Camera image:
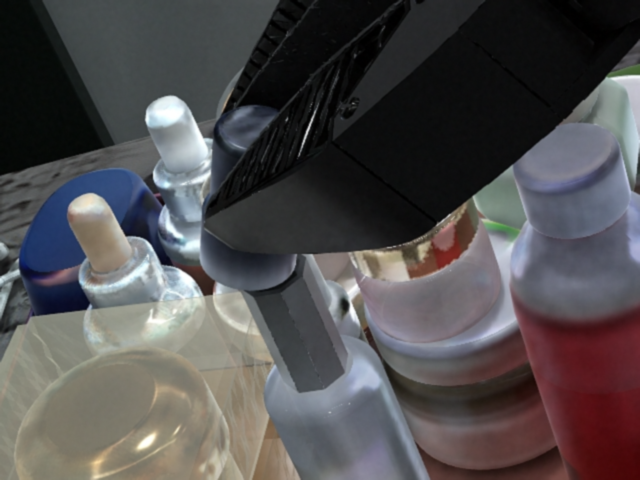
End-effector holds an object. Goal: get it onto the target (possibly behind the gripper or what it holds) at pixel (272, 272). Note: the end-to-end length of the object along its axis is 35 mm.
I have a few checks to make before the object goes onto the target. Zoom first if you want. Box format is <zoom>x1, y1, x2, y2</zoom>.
<zoom>80, 70, 420, 410</zoom>
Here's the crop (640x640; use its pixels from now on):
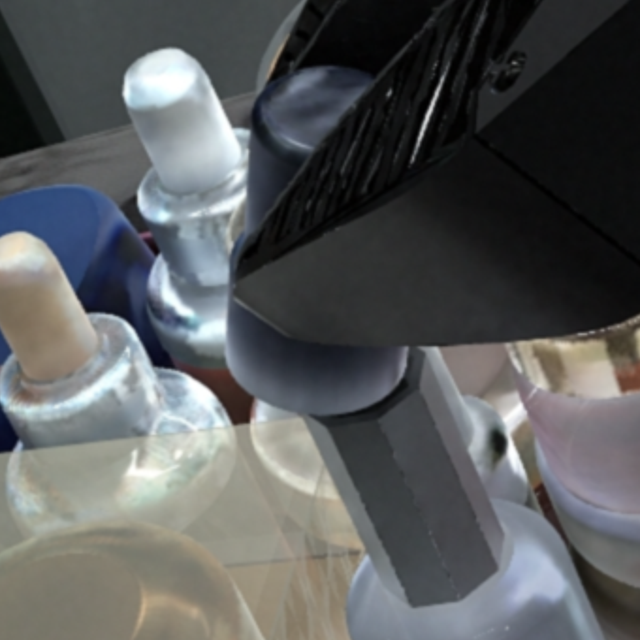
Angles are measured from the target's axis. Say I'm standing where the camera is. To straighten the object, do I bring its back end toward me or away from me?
Away
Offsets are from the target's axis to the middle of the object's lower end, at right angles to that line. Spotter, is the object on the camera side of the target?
Yes
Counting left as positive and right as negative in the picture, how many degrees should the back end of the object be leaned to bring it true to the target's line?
22°
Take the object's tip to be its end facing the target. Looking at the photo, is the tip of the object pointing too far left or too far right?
It's pointing too far left.
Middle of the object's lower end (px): [315, 354]
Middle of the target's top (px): [361, 380]
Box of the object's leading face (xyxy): [225, 296, 406, 414]
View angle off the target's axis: 53 deg
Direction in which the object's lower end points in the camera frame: [-0.09, 0.76, 0.64]
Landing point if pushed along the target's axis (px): [339, 405]
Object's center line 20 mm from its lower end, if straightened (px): [254, 222]
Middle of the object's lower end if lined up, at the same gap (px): [338, 328]
